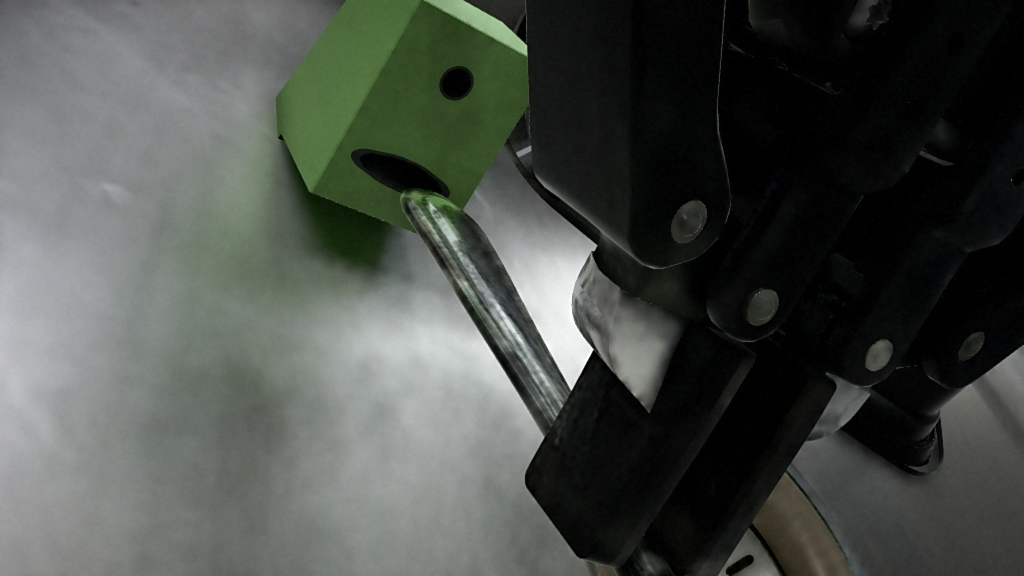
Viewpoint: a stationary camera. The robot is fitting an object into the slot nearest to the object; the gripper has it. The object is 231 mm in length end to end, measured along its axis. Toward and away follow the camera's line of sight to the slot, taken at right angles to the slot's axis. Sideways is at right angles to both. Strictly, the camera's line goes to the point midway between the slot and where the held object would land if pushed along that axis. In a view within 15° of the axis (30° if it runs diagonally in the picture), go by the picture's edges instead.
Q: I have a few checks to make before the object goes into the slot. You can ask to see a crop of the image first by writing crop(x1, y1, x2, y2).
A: crop(270, 40, 590, 360)
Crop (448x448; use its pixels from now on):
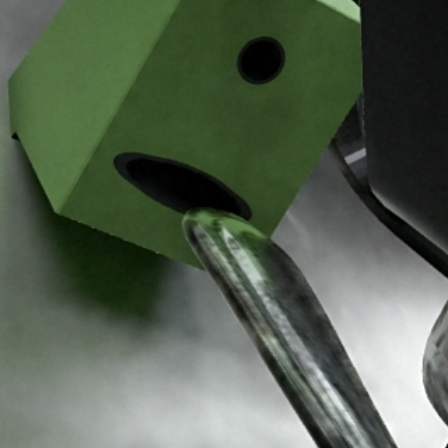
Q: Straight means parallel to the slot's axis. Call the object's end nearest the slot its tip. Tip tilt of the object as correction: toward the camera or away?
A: As correction, the tip should be tilted 2.3° away from the camera.
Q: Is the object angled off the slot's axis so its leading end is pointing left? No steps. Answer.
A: no
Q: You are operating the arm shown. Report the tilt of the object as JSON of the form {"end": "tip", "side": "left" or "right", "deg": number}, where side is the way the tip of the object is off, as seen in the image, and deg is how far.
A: {"end": "tip", "side": "right", "deg": 2.2}
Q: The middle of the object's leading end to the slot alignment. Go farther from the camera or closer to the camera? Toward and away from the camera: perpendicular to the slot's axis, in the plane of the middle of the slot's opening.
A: farther
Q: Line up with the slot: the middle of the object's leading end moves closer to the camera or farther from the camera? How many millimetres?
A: farther, 1.3 mm
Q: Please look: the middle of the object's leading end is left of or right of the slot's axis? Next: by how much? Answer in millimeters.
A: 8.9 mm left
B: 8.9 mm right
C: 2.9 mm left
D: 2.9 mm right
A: D
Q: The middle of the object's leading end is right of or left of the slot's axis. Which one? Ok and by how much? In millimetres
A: right, 2.9 mm
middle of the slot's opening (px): (184, 189)
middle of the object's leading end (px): (225, 217)
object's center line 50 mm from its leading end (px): (333, 406)
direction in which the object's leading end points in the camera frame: [-0.35, -0.57, 0.74]
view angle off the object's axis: 35.9°
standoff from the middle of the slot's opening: 15.9 mm
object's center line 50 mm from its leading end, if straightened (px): (339, 389)
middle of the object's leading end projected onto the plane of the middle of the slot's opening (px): (195, 174)
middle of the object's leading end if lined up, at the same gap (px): (213, 233)
